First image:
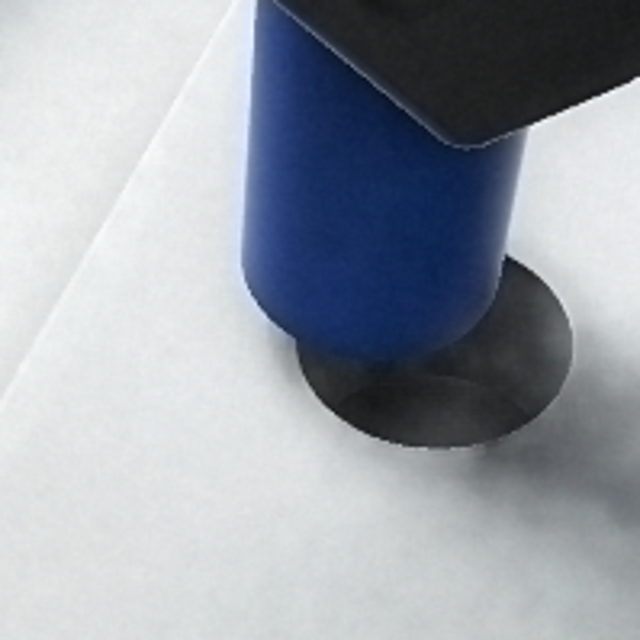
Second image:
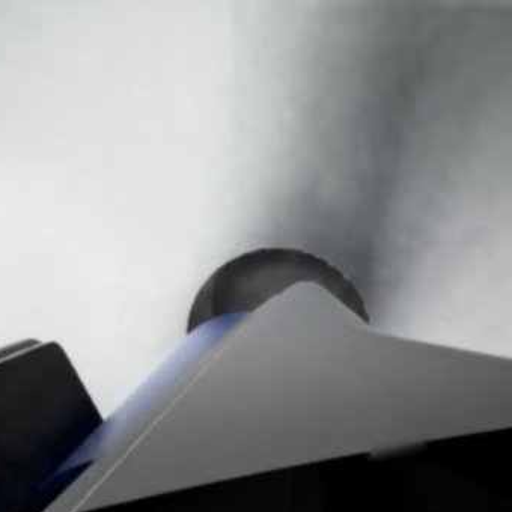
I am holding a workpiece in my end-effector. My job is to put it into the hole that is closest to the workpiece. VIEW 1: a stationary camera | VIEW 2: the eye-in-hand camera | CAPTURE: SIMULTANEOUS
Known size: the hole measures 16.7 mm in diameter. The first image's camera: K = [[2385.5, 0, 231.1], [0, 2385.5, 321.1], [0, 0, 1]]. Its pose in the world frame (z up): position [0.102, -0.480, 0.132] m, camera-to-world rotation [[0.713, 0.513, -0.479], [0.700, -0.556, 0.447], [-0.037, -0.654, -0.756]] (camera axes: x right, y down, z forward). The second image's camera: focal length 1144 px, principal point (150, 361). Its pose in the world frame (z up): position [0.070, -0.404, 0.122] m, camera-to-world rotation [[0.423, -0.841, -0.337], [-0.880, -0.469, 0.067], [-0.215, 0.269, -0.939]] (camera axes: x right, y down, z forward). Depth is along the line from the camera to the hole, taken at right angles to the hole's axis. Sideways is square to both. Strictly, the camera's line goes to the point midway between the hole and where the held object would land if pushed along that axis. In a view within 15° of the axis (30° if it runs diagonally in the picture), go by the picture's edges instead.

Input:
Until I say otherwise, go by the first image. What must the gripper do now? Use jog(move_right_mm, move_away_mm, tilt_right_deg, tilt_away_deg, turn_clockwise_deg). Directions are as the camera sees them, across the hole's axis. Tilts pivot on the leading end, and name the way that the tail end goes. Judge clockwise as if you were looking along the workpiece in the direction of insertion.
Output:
jog(4.1, -3.3, -4, 3, 0)
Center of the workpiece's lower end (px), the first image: (369, 262)
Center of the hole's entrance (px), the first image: (434, 338)
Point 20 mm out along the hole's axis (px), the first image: (443, 104)
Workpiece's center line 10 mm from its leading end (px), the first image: (383, 153)
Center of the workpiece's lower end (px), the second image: (249, 398)
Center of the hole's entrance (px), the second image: (277, 339)
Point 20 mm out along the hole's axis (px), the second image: (248, 405)
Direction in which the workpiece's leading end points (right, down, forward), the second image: [0.19, -0.19, 0.96]
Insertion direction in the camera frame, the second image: [0.21, -0.27, 0.94]
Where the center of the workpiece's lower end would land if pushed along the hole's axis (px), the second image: (253, 387)
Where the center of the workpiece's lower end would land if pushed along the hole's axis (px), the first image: (369, 297)
